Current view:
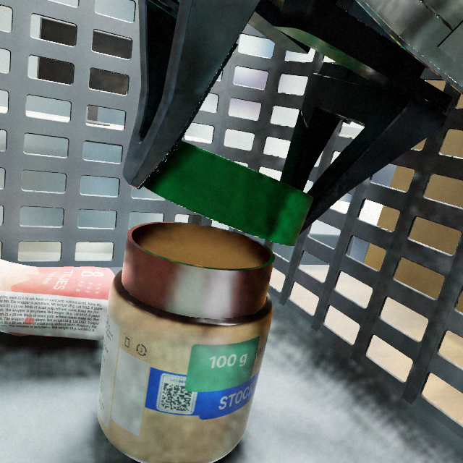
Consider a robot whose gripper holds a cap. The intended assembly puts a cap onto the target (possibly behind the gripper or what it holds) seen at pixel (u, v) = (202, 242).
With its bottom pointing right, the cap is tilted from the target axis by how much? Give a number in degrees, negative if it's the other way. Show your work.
Bottom at (218, 212)
20 mm back along its center line: (236, 167)
If it were straight, that would be at (226, 164)
The difference has a component of 10.6 px right
At about 2.51 px/mm, that's 10.6 / 2.51 = 4.2 mm
Its top leans asin(4.2 / 20) = 12° that way, so its bottom points left
Answer: -12
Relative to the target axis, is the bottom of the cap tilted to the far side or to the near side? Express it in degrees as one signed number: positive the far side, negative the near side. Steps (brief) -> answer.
If it were straight, the cap would be seen about 78° from end-on
It's seen about 85° from end-on
Its top leans 85 - 78 = 7° to the far side, so its bottom points to the near side
Answer: -7
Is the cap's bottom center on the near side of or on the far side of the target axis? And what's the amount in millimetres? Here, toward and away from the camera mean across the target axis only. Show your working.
Bottom at (218, 212), target at (202, 242)
Gap along the axis ≈ 11.8 mm
Pushed straight on, it lands at (213, 240)
Its miss has a component of 4.2 px to the far side
Scale that way ≈ 0.68 px/mm
Offset = 4.2 / 0.68 = 6.2 mm
Answer: far side, 6.2 mm
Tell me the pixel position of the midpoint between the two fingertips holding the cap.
(215, 213)
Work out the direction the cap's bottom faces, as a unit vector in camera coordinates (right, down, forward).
[-0.38, 0.92, 0.11]
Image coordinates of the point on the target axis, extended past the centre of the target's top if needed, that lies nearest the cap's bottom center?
(207, 214)
